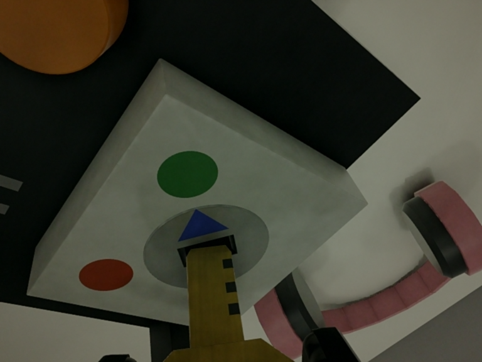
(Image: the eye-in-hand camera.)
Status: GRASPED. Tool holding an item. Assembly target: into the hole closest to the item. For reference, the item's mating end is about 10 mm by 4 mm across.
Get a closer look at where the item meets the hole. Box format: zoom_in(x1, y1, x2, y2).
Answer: zoom_in(100, 172, 290, 362)
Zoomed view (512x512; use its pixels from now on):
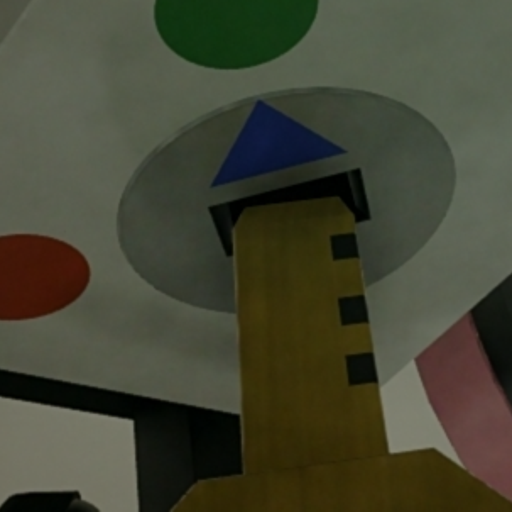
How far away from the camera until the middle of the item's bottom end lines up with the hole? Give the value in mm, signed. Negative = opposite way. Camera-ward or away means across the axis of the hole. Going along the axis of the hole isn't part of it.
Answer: +3
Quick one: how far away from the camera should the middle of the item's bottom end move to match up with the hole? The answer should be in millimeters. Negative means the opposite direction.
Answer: +3
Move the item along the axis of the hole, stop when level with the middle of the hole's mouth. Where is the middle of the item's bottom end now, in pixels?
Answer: x=289, y=194
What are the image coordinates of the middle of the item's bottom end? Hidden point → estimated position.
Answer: x=292, y=207
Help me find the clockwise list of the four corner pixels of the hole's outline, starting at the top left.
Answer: x=216, y=209, x=353, y=174, x=363, y=216, x=232, y=251
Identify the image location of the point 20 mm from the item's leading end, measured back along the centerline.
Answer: x=313, y=425
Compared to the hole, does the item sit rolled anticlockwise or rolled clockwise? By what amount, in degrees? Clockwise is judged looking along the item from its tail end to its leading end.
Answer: clockwise, 6 degrees
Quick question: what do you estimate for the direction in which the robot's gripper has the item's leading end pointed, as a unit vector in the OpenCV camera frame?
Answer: [-0.14, -0.65, 0.75]
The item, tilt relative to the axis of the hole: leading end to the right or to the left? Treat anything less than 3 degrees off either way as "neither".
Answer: right
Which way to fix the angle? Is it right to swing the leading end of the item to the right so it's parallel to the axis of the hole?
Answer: no
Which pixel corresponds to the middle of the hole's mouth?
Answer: x=292, y=213
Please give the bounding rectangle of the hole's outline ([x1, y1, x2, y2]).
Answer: [216, 174, 363, 251]
